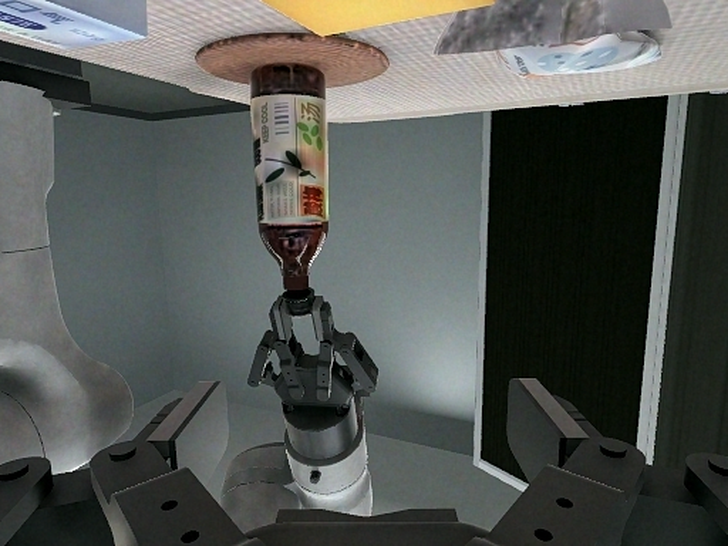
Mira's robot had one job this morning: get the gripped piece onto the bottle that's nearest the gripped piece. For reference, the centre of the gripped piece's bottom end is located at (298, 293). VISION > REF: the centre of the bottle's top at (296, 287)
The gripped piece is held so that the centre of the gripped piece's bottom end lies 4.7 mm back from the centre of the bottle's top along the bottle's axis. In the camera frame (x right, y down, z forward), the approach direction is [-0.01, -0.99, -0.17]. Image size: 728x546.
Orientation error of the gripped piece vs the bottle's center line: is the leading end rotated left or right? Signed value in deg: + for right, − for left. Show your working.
Leading end at (298, 293)
10 mm back along its center line: (299, 303)
If it were straight, that would be at (298, 304)
The difference has a component of 1.0 px right
At about 1.11 px/mm, that's 1.0 / 1.11 = 0.9 mm
Its tail end leans asin(0.9 / 10) = 5° that way, so its leading end points left
So: -5
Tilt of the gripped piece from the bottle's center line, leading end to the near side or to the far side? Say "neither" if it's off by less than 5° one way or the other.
Near side
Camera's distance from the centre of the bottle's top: 43.4 cm
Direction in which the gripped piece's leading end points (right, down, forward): [-0.07, -0.92, -0.38]
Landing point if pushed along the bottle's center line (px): (298, 288)
